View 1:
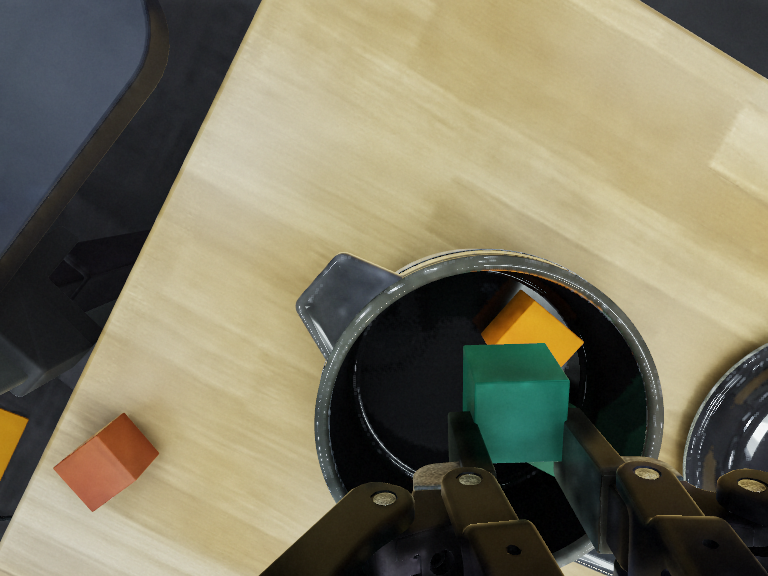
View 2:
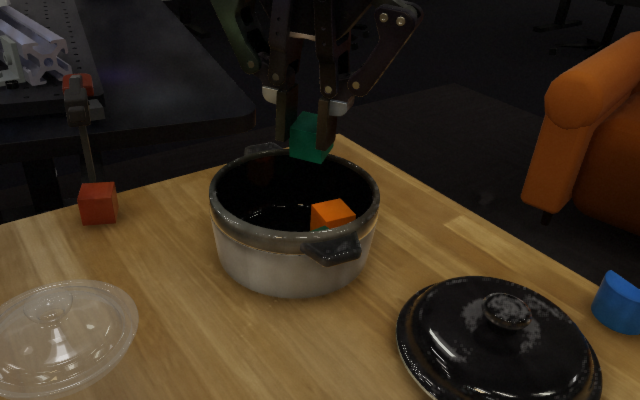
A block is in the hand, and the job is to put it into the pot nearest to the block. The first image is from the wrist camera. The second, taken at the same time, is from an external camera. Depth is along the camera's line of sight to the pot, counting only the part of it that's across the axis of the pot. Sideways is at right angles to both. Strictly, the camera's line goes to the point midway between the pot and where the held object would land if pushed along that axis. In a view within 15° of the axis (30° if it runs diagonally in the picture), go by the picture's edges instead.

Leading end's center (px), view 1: [503, 380]
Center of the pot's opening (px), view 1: [489, 430]
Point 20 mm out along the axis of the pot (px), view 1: [499, 457]
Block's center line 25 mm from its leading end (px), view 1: [520, 422]
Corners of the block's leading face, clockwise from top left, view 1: [462, 344], [545, 342], [541, 414], [462, 417]
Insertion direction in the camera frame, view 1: [0.02, -0.17, 0.98]
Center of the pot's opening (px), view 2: [295, 185]
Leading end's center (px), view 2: [311, 151]
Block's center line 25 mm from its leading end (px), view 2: [311, 122]
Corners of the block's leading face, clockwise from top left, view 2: [303, 139], [333, 146], [321, 164], [289, 156]
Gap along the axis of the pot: 17.3 mm
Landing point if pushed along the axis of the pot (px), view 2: [310, 172]
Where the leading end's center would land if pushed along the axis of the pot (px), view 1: [493, 363]
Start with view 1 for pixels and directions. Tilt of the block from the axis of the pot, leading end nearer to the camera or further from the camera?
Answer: Nearer
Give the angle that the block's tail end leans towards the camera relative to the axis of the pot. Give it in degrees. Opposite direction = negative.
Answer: -7
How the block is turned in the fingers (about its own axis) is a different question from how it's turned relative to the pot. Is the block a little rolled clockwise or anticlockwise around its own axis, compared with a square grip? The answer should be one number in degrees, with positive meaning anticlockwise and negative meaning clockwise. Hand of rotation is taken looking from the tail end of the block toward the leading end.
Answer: 0
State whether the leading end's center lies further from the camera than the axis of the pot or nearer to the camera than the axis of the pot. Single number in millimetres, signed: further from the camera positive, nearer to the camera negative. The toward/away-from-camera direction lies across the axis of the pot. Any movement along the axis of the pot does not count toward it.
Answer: -21.9
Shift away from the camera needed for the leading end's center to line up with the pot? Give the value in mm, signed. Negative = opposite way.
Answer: 21.9
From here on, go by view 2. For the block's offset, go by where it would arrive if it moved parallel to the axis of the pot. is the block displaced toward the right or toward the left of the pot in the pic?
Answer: toward the right
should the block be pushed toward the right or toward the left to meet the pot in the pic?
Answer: toward the left
